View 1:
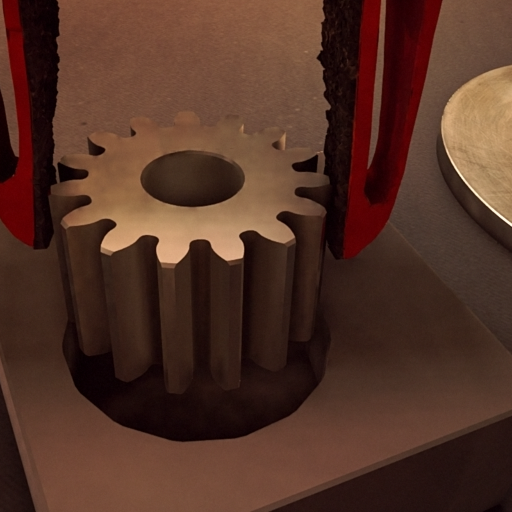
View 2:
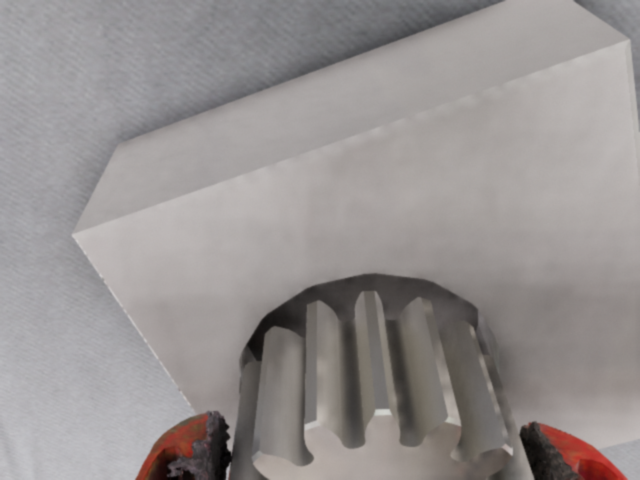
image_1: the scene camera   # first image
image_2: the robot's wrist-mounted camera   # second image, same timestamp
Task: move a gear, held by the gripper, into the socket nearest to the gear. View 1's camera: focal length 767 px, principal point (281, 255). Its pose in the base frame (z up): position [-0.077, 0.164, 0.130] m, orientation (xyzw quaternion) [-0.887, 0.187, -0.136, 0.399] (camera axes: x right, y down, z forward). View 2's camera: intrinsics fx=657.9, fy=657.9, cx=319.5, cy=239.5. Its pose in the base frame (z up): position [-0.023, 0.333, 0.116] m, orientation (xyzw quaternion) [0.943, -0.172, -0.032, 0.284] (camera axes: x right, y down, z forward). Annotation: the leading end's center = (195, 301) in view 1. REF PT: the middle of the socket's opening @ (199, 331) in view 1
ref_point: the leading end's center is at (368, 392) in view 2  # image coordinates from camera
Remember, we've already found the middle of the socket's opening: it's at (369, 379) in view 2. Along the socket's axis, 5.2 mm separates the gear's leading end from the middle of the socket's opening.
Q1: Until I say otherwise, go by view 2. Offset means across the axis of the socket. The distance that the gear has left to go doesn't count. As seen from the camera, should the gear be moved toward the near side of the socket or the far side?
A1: far
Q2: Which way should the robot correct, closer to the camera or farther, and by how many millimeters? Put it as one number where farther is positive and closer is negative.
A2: +2.2 mm
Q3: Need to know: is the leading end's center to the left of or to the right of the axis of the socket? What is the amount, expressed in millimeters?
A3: 0.4 mm left
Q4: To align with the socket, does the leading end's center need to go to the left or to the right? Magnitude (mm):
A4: 0.4 mm right
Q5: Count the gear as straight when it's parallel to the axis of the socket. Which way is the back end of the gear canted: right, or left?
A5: It's canted left.
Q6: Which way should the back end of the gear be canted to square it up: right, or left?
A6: It should be canted right.
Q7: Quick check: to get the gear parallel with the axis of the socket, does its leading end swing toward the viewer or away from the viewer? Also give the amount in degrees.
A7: 2.5° toward
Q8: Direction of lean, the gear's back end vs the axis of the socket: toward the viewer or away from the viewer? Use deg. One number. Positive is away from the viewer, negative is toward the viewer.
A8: -2.5
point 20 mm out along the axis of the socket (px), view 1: (202, 243)
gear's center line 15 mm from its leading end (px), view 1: (194, 231)
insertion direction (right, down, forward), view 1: [-0.09, 0.76, 0.64]
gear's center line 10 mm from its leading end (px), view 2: (372, 438)
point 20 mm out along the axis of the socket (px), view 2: (382, 475)
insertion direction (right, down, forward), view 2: [-0.04, -0.55, 0.84]
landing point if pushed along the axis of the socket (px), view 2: (365, 370)
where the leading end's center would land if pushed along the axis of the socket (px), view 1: (195, 322)
